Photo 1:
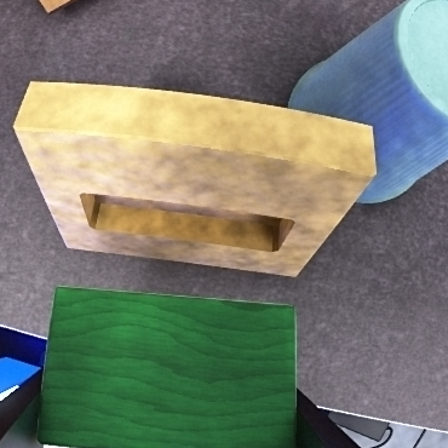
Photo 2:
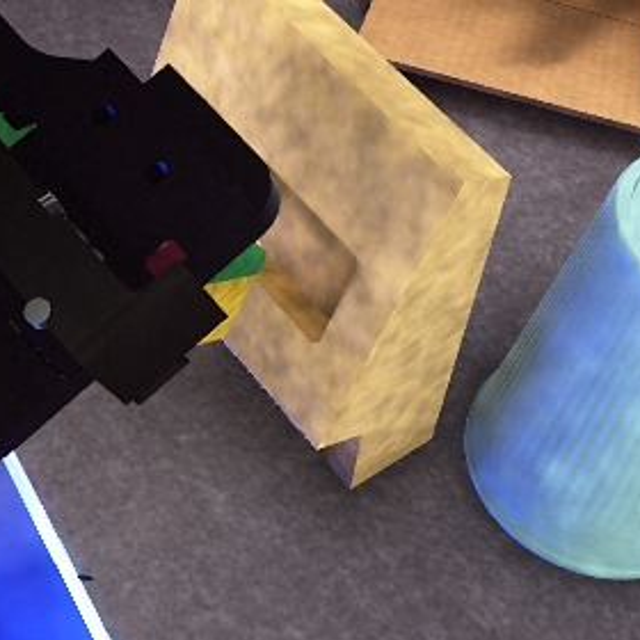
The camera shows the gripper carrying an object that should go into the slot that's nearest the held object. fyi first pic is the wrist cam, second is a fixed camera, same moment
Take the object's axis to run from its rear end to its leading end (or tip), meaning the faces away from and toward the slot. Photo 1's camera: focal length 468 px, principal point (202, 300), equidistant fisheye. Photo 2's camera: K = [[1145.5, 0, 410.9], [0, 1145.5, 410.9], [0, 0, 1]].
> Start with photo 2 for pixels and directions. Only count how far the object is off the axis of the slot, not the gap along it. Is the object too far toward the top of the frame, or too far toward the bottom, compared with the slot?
Too far toward the top

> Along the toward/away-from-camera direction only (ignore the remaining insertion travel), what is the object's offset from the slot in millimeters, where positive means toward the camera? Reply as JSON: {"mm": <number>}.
{"mm": 6}

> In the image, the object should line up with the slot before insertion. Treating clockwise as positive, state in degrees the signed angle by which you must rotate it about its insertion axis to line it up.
-2°

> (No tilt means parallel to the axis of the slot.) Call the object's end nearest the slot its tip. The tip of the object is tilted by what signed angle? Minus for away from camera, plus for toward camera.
-4°
